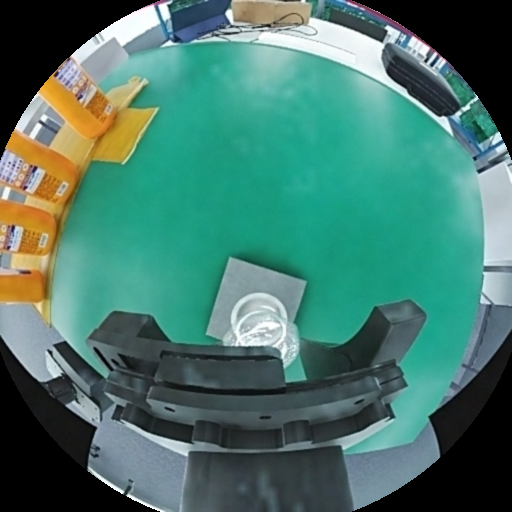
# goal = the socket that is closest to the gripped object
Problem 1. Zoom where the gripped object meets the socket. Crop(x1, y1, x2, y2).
crop(210, 280, 310, 380)
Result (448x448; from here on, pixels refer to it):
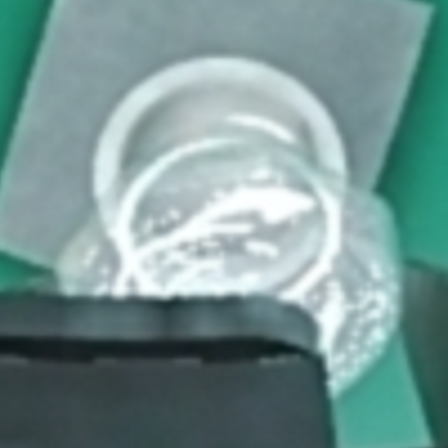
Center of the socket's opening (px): (220, 182)
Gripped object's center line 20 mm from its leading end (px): (230, 250)
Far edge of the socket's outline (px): (225, 279)
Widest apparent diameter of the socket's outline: 213 px
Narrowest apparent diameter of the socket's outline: 201 px
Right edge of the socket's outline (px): (326, 175)
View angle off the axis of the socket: 15°
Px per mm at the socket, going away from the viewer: 4.1
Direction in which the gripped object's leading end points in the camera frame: [-0.02, -0.21, 0.98]
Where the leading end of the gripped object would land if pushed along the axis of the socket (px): (226, 190)
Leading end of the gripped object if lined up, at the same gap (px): (220, 189)

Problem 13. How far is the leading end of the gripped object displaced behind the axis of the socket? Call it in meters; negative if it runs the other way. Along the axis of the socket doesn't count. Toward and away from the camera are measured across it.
0.002

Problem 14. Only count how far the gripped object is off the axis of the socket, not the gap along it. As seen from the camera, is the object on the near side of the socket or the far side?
far

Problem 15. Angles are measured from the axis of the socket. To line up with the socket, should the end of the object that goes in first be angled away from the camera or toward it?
away

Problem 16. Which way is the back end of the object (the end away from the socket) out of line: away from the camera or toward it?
Away from the camera
